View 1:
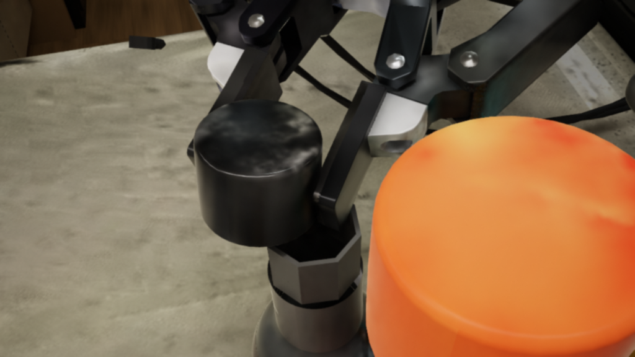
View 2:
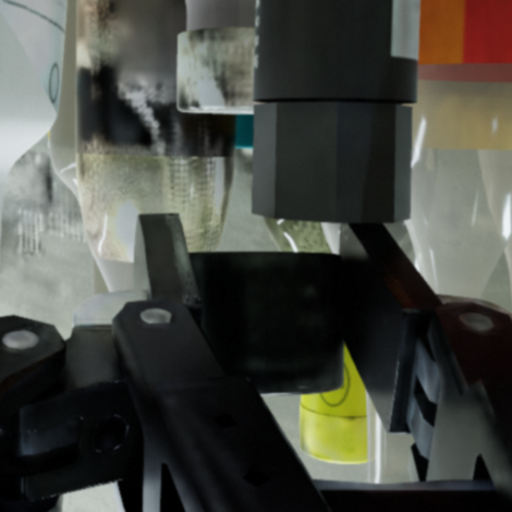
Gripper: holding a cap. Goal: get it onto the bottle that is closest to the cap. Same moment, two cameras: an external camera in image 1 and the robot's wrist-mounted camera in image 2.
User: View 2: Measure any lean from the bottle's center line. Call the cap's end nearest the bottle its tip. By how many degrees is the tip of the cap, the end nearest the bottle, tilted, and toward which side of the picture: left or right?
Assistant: 3° to the left
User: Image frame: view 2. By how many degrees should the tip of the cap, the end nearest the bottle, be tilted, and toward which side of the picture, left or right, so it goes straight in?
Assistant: 3° to the right
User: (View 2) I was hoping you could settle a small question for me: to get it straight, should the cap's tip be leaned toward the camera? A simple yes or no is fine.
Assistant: Yes
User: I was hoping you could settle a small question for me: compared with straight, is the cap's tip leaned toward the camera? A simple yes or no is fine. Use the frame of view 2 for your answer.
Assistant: No
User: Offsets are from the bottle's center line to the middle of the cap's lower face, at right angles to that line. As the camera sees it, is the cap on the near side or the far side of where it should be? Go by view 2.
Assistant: the far side
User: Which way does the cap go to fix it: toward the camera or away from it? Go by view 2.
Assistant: Toward the camera, 1 mm.
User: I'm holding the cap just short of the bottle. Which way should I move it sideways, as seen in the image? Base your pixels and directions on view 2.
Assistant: Right.
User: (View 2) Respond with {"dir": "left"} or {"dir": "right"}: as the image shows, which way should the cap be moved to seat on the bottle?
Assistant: {"dir": "right"}
